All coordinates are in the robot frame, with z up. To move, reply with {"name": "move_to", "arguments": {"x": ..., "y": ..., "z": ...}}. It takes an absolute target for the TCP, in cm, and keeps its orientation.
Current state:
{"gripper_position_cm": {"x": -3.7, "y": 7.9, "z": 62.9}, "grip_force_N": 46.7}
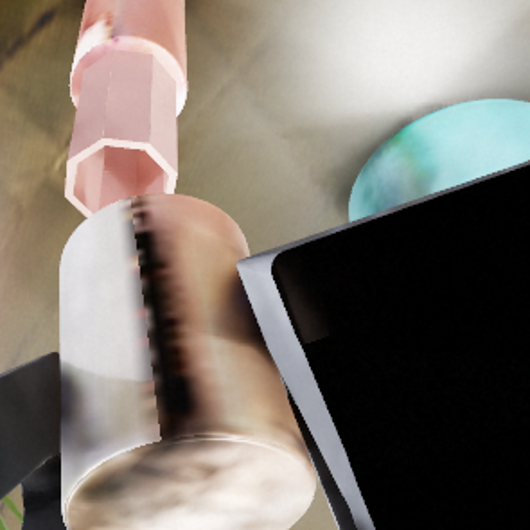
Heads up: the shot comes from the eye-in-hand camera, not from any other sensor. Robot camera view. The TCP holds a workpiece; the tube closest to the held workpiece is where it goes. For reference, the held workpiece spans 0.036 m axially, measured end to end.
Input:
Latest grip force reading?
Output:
46.7 N

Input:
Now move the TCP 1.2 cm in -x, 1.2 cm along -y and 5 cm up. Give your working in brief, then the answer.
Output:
Now at {"x": -3.7, "y": 7.9, "z": 62.9}
Move by {"x": -1.2, "y": -1.2, "z": 5.0}
x: -3.7 - 1.2 = -4.9
y: 7.9 - 1.2 = 6.7
z: 62.9 + 5.0 = 67.9
Final answer: {"name": "move_to", "arguments": {"x": -4.9, "y": 6.7, "z": 67.9}}

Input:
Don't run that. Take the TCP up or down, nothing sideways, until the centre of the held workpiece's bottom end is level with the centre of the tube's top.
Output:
{"name": "move_to", "arguments": {"x": -3.7, "y": 7.9, "z": 59.9}}
